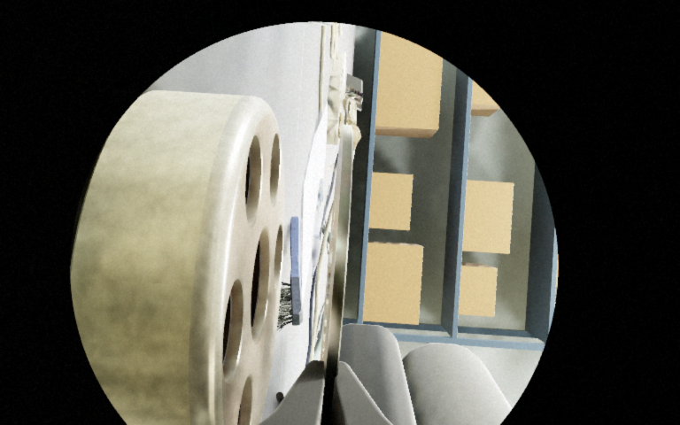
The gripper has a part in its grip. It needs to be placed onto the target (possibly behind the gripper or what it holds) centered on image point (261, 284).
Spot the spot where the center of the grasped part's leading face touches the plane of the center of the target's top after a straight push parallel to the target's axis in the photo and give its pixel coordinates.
(261, 284)
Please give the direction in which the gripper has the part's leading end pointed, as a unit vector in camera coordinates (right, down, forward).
[-1.00, -0.08, -0.03]
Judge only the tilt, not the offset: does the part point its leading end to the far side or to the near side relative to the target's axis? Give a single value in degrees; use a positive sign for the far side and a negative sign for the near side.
-3
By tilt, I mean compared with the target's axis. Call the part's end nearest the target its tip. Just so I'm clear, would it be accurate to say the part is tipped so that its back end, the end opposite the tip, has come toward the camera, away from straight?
No
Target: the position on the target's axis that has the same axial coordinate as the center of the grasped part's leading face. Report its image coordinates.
(328, 289)
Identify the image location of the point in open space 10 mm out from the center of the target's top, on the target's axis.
(297, 286)
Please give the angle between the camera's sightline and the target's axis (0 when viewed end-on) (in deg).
82
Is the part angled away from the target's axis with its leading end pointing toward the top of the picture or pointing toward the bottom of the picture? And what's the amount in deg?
1° up
